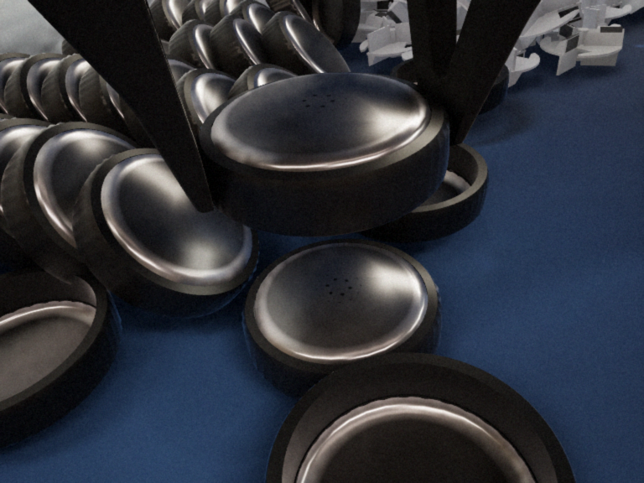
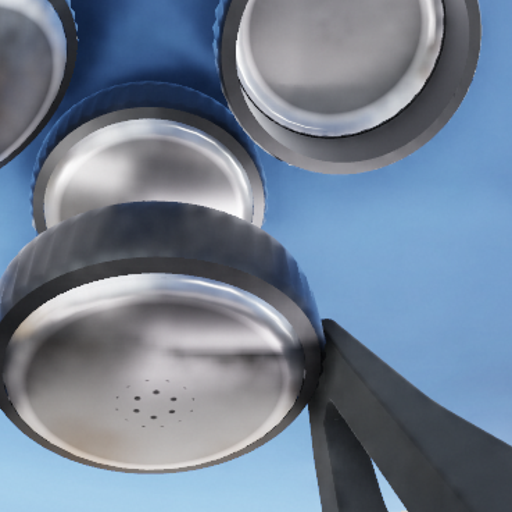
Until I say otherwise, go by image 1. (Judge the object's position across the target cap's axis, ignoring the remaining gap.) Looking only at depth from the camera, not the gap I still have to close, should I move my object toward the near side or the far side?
Toward the near side.
